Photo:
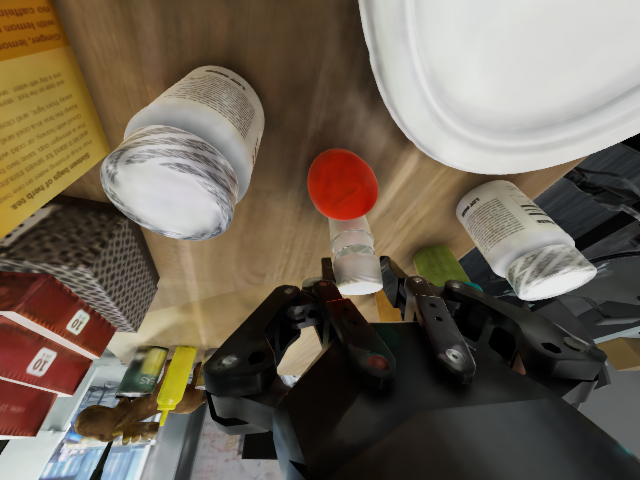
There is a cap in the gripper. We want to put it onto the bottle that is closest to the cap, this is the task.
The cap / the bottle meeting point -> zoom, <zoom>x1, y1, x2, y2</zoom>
<zoom>300, 220, 400, 320</zoom>
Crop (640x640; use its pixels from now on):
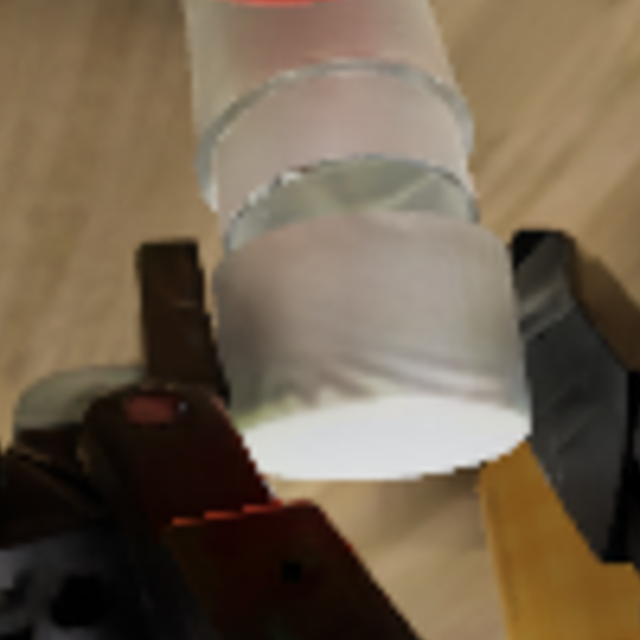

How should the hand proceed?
Swing the cap's back end 4° right and 14° closer to the camera, pivoting on its leading end. Move the cap 1.9 mm farther from the camera. Then push it straight on.

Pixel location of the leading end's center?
[357, 270]

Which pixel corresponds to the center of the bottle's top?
[350, 239]

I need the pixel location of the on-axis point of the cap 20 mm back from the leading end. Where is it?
[377, 448]

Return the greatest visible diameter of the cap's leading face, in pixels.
298 px

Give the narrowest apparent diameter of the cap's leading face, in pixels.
107 px

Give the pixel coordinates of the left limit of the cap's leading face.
[210, 286]

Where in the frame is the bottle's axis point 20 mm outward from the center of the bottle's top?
[379, 389]

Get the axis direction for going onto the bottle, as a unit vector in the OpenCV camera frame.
[-0.05, -0.74, 0.67]

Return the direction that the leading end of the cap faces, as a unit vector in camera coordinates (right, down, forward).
[-0.04, -0.89, 0.46]

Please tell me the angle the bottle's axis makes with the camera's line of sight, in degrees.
54°

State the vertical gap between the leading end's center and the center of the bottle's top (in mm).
5.8 mm

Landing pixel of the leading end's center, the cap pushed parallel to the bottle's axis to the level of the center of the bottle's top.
[349, 229]

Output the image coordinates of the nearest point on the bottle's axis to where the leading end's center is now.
[358, 280]
